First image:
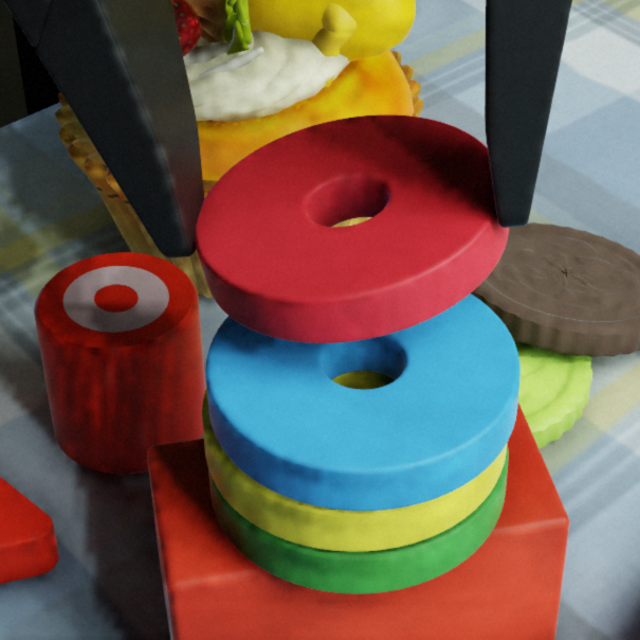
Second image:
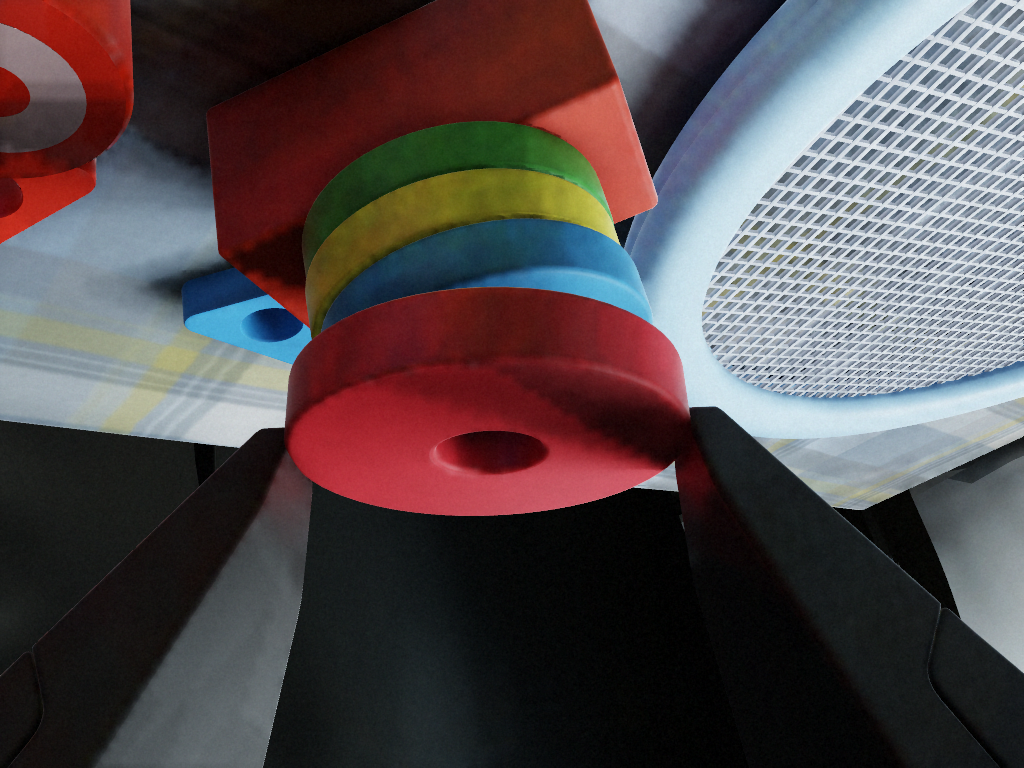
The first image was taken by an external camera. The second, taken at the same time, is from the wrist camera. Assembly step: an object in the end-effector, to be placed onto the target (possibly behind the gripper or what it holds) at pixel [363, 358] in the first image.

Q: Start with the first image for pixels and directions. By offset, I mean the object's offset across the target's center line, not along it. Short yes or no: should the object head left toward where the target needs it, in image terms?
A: No

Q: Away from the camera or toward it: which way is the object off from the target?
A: away

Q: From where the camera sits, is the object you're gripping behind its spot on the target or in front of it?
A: Behind

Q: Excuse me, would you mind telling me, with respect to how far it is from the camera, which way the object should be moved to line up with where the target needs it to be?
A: Nearer the camera

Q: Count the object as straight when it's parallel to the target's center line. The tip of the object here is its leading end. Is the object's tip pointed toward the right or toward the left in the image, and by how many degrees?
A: Toward the right, 11°

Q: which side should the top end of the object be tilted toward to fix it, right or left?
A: right
